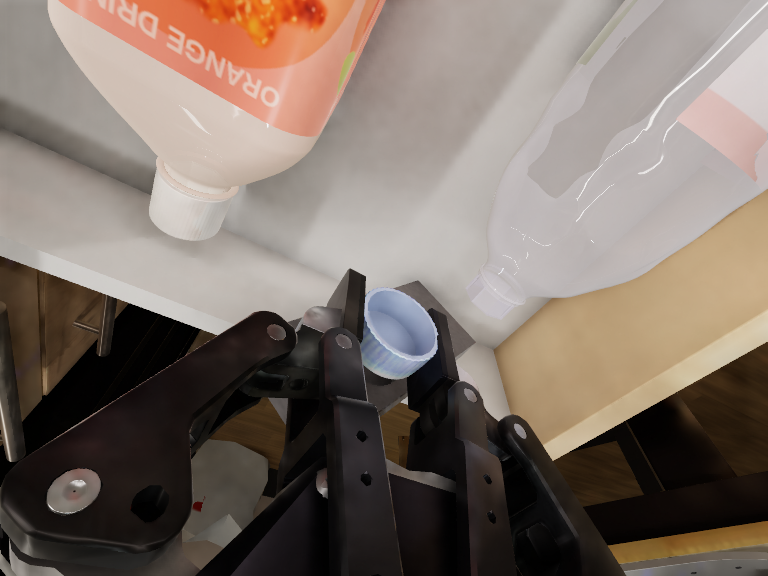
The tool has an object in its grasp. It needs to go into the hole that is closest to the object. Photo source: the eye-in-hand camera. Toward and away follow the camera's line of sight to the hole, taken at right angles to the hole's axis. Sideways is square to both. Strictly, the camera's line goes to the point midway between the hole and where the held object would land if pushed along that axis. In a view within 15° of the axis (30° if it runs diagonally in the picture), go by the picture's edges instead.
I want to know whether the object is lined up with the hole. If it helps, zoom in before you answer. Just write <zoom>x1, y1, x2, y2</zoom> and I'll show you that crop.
<zoom>220, 250, 450, 480</zoom>
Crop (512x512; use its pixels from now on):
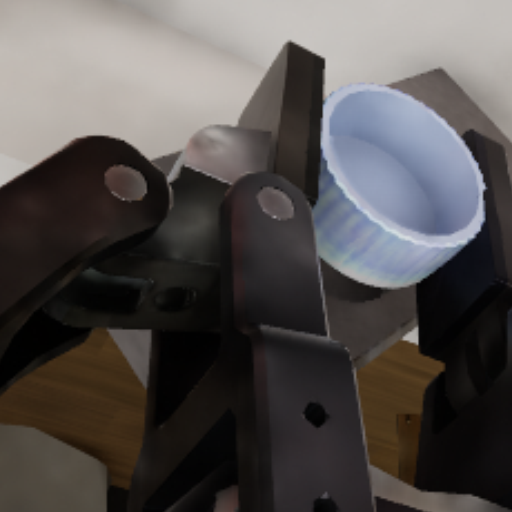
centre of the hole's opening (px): (334, 229)
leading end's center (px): (361, 206)
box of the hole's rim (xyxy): [260, 165, 404, 301]
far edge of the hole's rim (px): (366, 189)
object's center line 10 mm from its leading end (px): (392, 173)
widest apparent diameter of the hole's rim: 163 px
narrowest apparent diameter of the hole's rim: 111 px
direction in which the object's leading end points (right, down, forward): [-0.51, 0.64, 0.58]
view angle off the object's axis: 48°
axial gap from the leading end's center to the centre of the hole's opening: 26.4 mm
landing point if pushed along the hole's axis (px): (294, 289)
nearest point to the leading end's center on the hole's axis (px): (398, 150)
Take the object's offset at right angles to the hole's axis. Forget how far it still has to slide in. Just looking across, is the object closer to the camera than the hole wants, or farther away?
closer
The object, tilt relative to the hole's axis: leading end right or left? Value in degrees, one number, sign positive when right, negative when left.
-2
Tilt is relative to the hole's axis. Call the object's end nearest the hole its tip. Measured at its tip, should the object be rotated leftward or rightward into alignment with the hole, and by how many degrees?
Rightward, 2°
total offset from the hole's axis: 19.7 mm
